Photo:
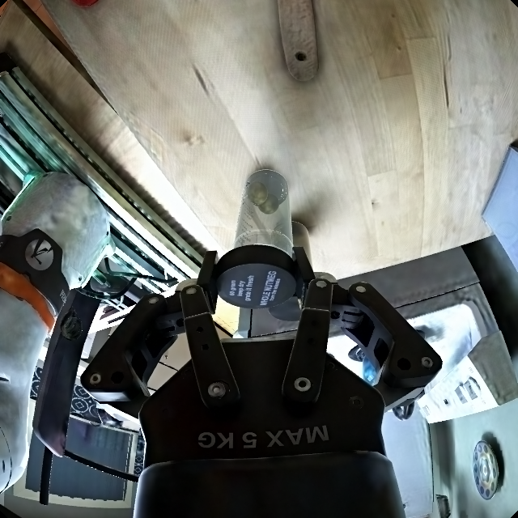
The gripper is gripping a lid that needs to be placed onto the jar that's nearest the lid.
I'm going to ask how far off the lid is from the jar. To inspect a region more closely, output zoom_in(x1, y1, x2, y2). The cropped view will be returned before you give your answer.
zoom_in(180, 190, 310, 320)
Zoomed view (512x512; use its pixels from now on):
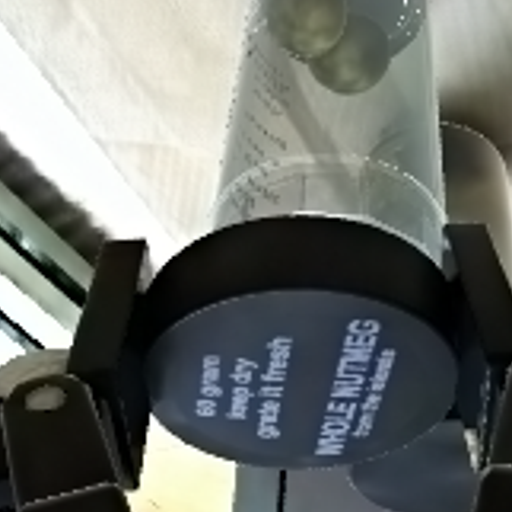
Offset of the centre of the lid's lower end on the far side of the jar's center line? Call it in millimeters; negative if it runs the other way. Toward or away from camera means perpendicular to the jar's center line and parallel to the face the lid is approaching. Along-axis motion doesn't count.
-13.2
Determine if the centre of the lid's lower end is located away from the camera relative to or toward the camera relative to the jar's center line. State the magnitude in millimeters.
13.2 mm toward
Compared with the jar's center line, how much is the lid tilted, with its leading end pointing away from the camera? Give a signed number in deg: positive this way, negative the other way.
-1
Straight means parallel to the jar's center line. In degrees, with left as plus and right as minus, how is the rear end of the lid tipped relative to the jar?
-4°
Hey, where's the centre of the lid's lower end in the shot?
(299, 322)
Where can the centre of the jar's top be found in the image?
(326, 297)
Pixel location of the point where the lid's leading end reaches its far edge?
(297, 407)
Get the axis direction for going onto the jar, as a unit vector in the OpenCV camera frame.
[0.04, -0.75, 0.66]
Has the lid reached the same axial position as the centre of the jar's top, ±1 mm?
no
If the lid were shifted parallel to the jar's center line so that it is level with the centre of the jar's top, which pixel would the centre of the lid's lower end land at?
(303, 246)
